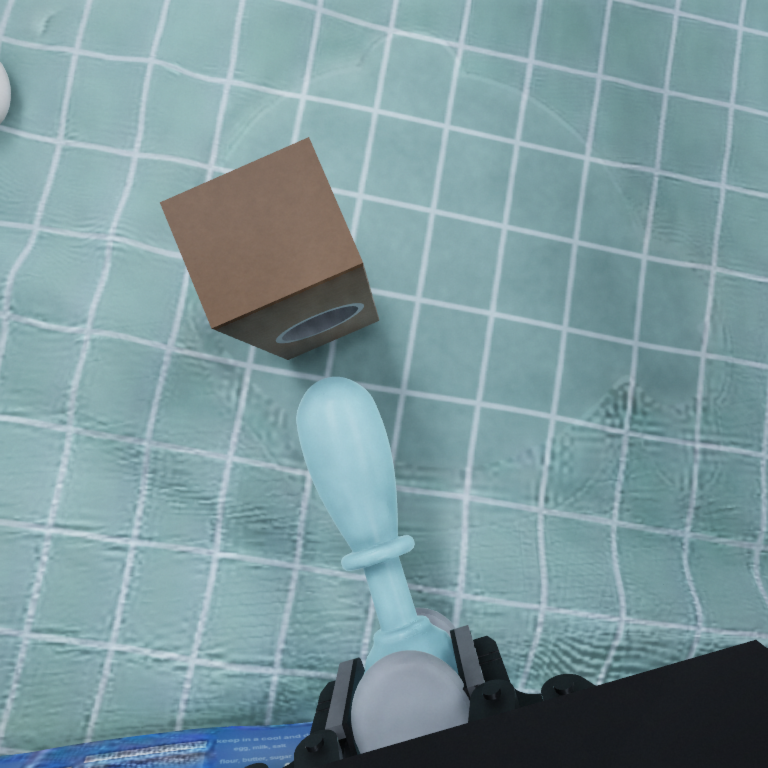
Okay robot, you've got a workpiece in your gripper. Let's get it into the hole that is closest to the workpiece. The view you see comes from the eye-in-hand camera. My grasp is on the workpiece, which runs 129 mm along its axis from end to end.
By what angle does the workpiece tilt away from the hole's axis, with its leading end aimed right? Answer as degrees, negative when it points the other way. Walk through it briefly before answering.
Leading end at (325,379)
50 mm back along its center line: (363,507)
If it were straight, that would be at (376,500)
The difference has a component of 13.9 px left
At about 2.72 px/mm, that's 13.9 / 2.72 = 5.1 mm
Its rear end leans asin(5.1 / 50) = 6° that way, so its leading end points right
Answer: 6
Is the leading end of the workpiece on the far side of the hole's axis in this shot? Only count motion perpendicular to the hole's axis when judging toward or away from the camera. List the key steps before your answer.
Leading end at (325,379), hole at (320,323)
Gap along the axis ≈ 22.5 mm
Pushed straight in, it lands at (303,325)
Its miss has a component of 5.0 px towards the camera
Scale that way ≈ 0.53 px/mm
Offset = 5.0 / 0.53 = 9.4 mm
Answer: No
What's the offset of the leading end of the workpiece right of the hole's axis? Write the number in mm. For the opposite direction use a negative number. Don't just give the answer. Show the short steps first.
Leading end at (325,379), hole at (320,323)
Gap along the axis ≈ 22.5 mm
Pushed straight in, it lands at (303,325)
Its miss has a component of 16.7 px left
Scale that way ≈ 2.55 px/mm
Offset = 16.7 / 2.55 = 6.5 mm
Answer: -6.5
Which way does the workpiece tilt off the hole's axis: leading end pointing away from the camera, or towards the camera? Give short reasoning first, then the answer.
If it were straight, the workpiece would be seen about 84° from end-on
It's seen about 75° from end-on
Its rear end leans 84 - 75 = 9° towards the camera, so its leading end points away from the camera
Answer: Away
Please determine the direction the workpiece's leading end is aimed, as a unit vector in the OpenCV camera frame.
[-0.30, -0.93, 0.22]
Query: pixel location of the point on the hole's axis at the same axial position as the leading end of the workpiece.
(342,375)
